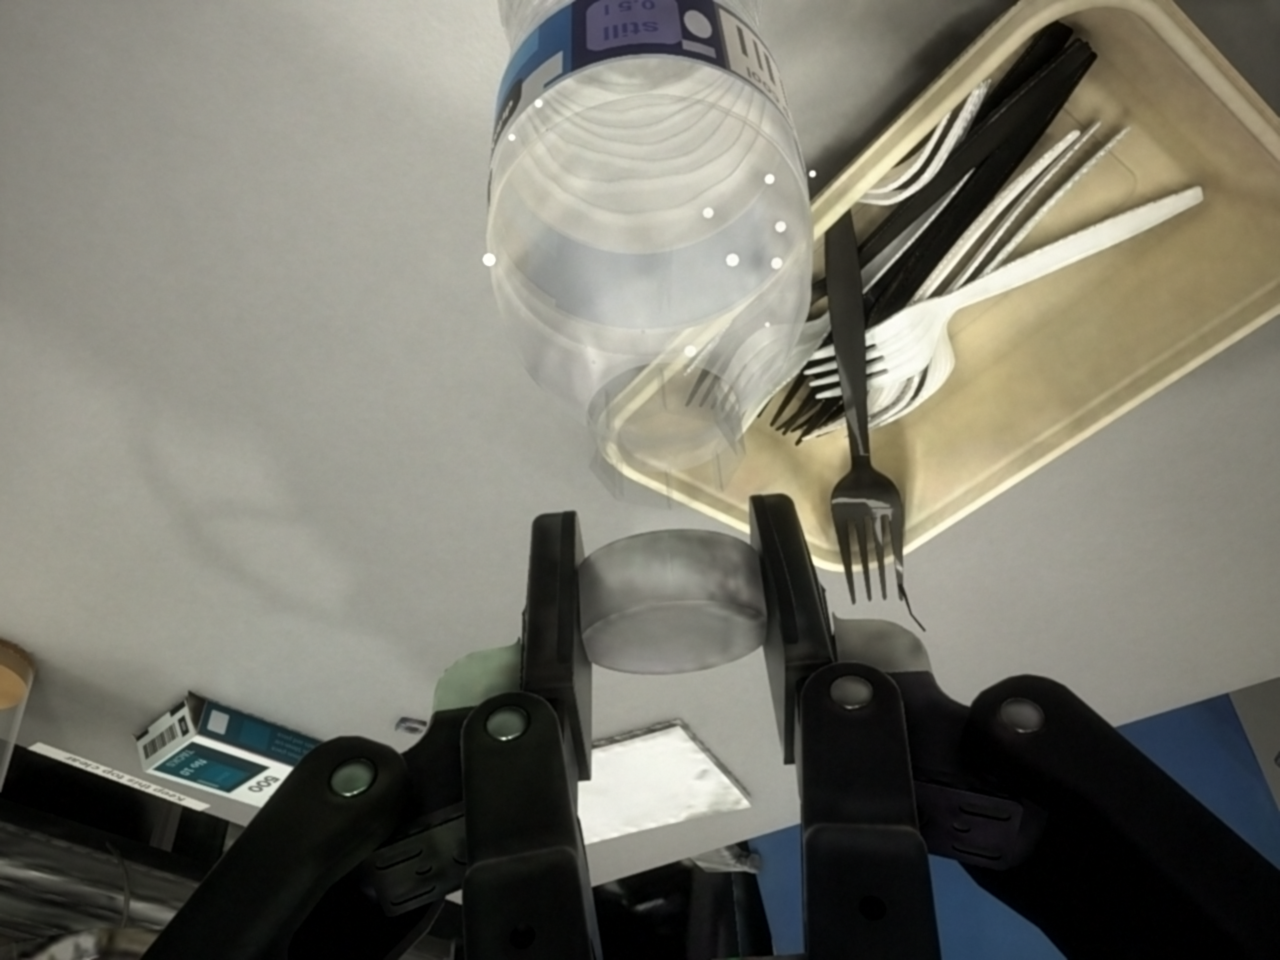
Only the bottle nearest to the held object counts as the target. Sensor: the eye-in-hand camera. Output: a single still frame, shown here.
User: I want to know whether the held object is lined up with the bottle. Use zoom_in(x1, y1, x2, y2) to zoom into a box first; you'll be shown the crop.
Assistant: zoom_in(520, 310, 890, 680)
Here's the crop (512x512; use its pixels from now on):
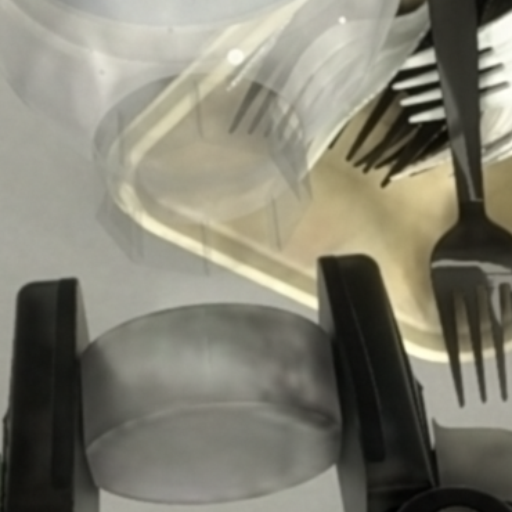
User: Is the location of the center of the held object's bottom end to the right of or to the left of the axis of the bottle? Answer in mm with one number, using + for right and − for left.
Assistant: -1.1
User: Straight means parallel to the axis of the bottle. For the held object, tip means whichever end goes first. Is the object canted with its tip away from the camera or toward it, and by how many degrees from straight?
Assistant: Tip toward the camera, 10°
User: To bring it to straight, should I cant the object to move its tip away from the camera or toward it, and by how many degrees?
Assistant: Tip away from the camera, 10°
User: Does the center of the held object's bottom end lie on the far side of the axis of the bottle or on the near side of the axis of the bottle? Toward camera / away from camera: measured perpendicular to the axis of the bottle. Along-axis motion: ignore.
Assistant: far side
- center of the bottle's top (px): (203, 209)
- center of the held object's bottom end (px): (204, 360)
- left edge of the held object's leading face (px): (74, 372)
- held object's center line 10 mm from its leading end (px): (212, 443)
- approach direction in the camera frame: [-0.04, -0.76, 0.65]
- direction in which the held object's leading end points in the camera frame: [-0.07, -0.86, 0.51]
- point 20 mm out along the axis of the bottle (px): (214, 354)
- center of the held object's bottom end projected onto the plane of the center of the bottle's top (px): (198, 279)
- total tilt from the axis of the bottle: 10°
